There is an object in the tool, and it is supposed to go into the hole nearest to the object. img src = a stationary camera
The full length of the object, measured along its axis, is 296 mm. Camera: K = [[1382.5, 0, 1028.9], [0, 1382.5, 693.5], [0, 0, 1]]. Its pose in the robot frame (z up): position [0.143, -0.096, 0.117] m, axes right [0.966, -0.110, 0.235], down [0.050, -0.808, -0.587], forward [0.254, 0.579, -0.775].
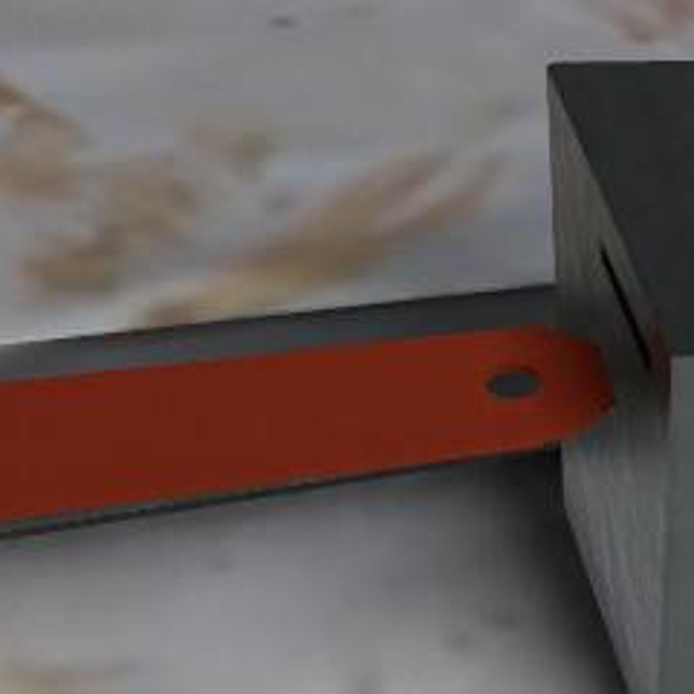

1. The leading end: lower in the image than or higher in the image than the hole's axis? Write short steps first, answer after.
Leading end at x=607, y=373, hole at x=625, y=307
Gap along the axis ≈ 1.6 mm
Pushed straight in, it lands at x=628, y=371
Its miss has a component of 64.5 px down in the image
Scale that way ≈ 13.51 px/mm
Offset = 64.5 / 13.51 = 4.8 mm
Answer: Lower
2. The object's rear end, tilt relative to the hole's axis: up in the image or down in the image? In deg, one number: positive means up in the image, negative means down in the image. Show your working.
Leading end at x=607, y=373
30 mm back along its center line: x=172, y=426
If it were straight, that would be at x=165, y=420
The difference has a component of 6.7 px down in the image
At about 15.01 px/mm, that's 6.7 / 15.01 = 0.4 mm
Its rear end leans asin(0.4 / 30) = 1° that way, so its leading end points up in the image
Answer: -1
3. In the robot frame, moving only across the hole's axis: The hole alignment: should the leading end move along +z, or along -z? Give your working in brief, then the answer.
Move down in the image ≈ -4.8 mm, along [0.21, -0.63, -0.75]
Move farther from the camera ≈ -2.7 mm, along [-0.24, 0.71, -0.66]
z: -4.8 × -0.75 + -2.7 × -0.66 = 5.4 mm
Answer: +z
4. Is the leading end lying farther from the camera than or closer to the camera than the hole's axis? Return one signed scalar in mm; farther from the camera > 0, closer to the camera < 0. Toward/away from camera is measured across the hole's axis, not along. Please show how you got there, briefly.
Leading end at x=607, y=373, hole at x=625, y=307
Gap along the axis ≈ 1.6 mm
Pushed straight in, it lands at x=628, y=371
Its miss has a component of 7.5 px farther from the camera
Scale that way ≈ 2.74 px/mm
Offset = 7.5 / 2.74 = 2.7 mm
Answer: 2.7
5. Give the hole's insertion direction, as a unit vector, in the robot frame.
[0.95, 0.31, 0.00]
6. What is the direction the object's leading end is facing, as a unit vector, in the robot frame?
[0.96, 0.26, 0.07]
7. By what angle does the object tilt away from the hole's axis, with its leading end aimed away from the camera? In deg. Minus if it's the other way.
-5
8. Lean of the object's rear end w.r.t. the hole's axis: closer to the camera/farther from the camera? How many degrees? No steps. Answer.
Farther, 5°
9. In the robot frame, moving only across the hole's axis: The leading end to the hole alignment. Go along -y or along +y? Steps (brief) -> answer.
Move down in the image ≈ -4.8 mm, along [0.21, -0.63, -0.75]
Move farther from the camera ≈ -2.7 mm, along [-0.24, 0.71, -0.66]
y: -4.8 × -0.63 + -2.7 × 0.71 = 1.1 mm
Answer: +y
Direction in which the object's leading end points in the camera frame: [0.92, -0.20, 0.34]
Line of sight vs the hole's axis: 78°
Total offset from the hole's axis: 5.5 mm
